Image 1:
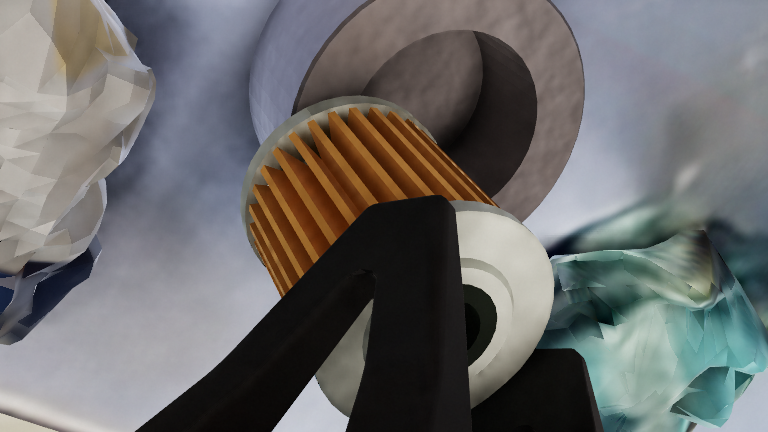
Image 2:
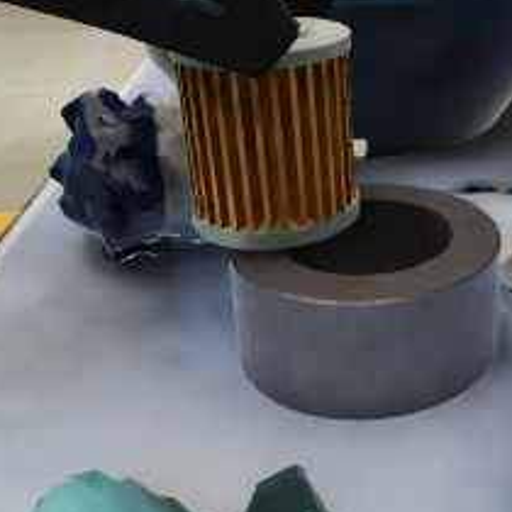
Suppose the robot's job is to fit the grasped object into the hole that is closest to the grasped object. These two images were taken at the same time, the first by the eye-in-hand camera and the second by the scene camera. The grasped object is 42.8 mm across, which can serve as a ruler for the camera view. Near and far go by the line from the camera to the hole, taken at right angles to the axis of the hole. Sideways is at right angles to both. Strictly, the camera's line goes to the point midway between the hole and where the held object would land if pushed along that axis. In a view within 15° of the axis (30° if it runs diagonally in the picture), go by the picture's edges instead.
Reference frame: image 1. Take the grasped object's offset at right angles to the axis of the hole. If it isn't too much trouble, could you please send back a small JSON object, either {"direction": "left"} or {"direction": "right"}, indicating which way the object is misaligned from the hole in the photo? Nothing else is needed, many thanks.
{"direction": "left"}

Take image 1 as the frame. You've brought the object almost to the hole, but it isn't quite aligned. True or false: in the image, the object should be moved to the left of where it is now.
False

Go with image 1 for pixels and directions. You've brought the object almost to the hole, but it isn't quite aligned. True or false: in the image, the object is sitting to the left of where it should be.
True
